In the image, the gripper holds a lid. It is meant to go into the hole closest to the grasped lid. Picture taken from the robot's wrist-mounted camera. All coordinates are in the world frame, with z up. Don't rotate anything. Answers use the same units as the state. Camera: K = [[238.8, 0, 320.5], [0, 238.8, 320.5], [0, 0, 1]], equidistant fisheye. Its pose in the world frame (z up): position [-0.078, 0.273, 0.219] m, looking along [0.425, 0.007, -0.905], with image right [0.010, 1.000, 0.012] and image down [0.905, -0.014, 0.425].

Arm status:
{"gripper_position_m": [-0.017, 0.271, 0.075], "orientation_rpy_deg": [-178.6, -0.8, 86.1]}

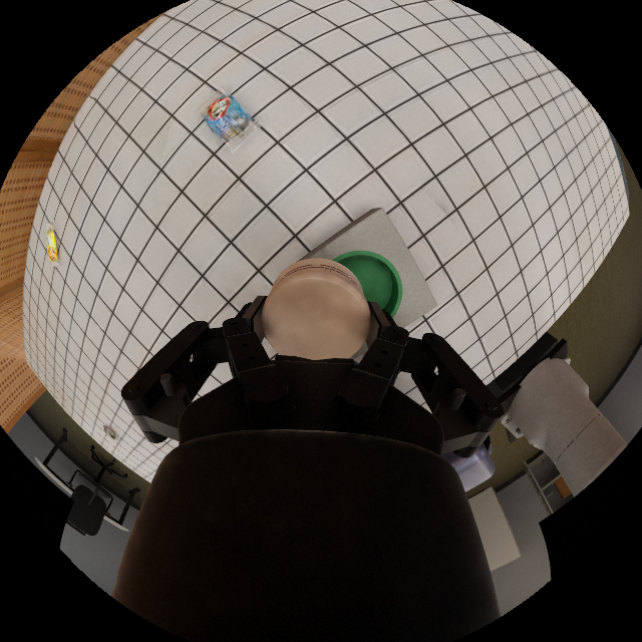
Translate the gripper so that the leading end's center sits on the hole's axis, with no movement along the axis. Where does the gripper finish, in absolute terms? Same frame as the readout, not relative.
[-0.012, 0.306, 0.075]
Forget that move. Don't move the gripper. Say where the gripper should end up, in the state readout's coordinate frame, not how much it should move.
[-0.017, 0.271, 0.075]
